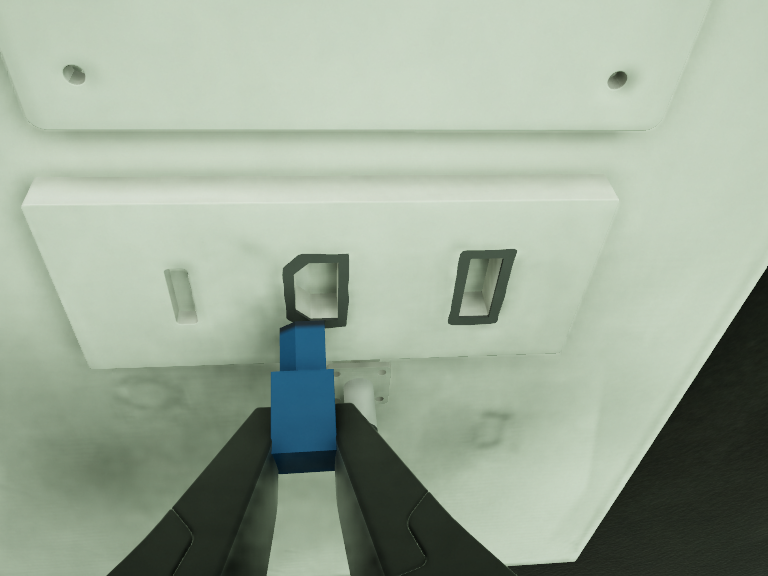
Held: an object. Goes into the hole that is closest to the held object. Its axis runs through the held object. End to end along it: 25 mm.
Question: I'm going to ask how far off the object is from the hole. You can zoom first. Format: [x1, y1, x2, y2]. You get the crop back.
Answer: [120, 140, 450, 470]
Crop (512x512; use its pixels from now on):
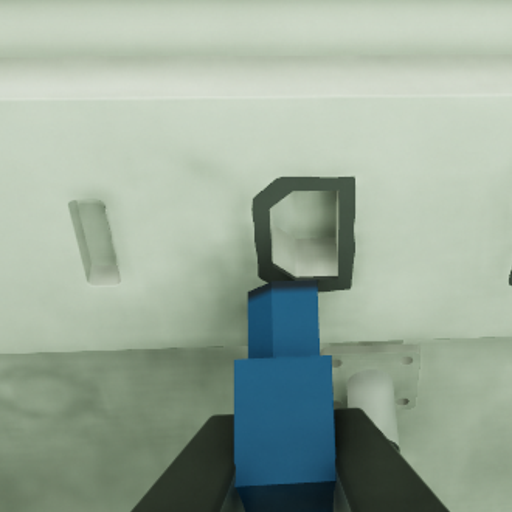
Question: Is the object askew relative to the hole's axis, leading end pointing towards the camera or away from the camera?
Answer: towards
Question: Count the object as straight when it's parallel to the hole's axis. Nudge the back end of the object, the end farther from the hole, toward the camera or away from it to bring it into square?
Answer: Toward the camera
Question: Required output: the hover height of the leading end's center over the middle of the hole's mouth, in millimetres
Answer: 12.9
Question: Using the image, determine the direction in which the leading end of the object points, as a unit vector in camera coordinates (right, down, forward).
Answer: [-0.07, -0.90, 0.42]
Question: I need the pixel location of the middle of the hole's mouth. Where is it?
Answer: [305, 237]
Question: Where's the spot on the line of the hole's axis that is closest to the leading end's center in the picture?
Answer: [306, 307]
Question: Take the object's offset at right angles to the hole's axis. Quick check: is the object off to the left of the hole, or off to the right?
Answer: It's off to the left.
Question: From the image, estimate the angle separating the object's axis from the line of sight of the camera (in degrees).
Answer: 69
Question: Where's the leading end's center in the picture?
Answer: [284, 306]
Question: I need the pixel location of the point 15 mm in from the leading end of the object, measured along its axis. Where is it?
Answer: [286, 417]
